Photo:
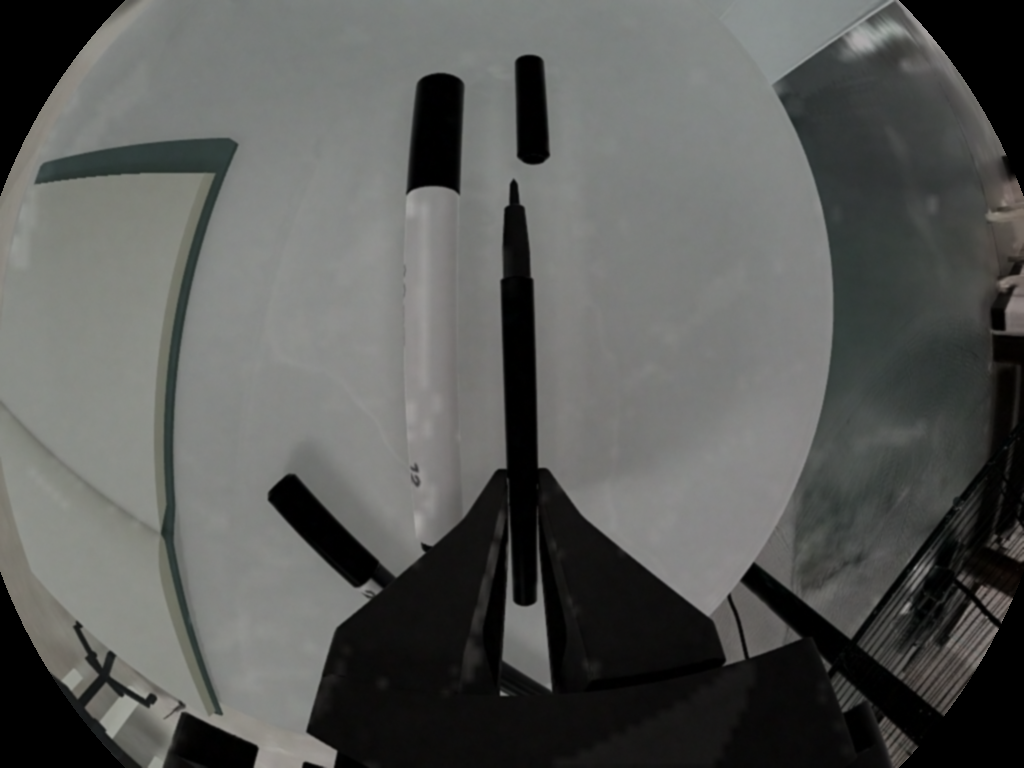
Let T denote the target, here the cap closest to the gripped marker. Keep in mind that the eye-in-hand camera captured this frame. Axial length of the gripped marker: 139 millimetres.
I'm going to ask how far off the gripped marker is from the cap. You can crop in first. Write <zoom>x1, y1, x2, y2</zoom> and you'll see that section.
<zoom>420, 100, 590, 270</zoom>
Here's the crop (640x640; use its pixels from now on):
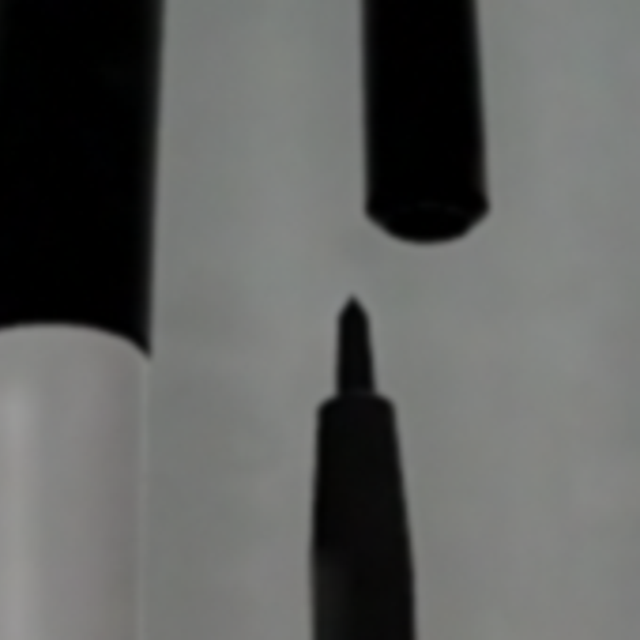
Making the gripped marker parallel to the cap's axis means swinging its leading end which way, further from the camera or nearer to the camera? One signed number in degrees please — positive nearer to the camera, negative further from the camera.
-1
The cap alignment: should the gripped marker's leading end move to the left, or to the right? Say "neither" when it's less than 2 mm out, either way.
Right
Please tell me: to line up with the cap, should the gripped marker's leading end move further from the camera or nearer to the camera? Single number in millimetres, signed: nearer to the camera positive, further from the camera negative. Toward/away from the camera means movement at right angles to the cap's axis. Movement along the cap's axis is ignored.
-0.8
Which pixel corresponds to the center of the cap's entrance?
[427, 224]
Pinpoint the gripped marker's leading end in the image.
[352, 294]
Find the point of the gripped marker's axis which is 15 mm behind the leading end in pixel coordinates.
[358, 467]
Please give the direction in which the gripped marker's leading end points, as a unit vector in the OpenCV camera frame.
[-0.03, -0.99, -0.12]
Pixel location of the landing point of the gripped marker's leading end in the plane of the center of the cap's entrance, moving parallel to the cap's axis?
[351, 221]
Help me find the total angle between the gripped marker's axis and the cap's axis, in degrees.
1 degree
